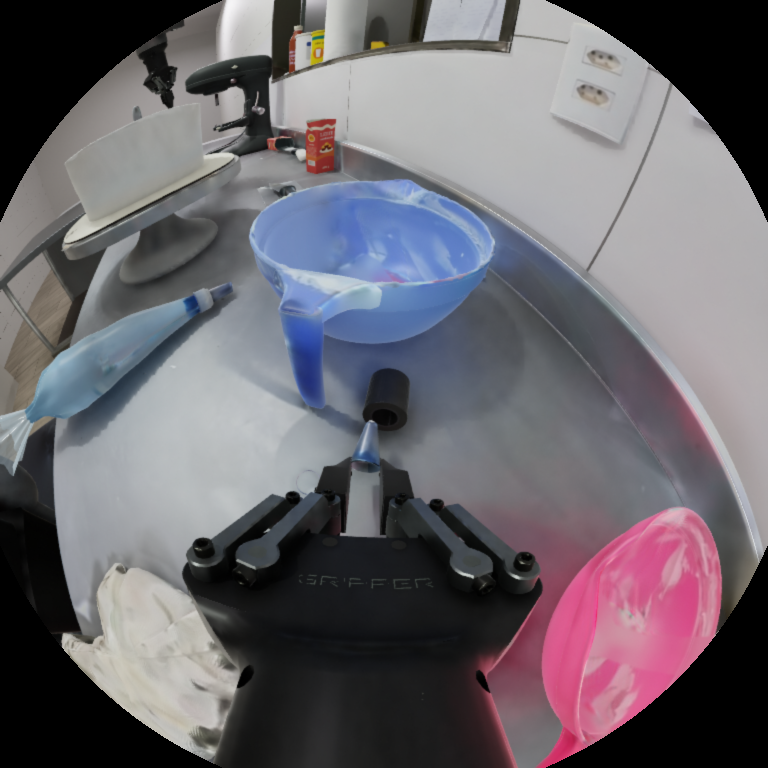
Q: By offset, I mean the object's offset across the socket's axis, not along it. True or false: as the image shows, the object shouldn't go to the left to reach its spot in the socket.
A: True
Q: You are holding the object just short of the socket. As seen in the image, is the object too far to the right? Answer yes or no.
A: No
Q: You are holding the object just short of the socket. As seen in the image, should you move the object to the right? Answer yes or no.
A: Yes
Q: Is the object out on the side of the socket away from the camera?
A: No
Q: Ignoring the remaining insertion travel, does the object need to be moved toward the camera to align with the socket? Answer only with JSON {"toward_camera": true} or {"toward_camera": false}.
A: {"toward_camera": false}
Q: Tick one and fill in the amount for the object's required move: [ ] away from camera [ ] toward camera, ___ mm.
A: Away from camera, 6.9 mm
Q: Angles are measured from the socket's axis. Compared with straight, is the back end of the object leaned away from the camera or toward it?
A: Away from the camera
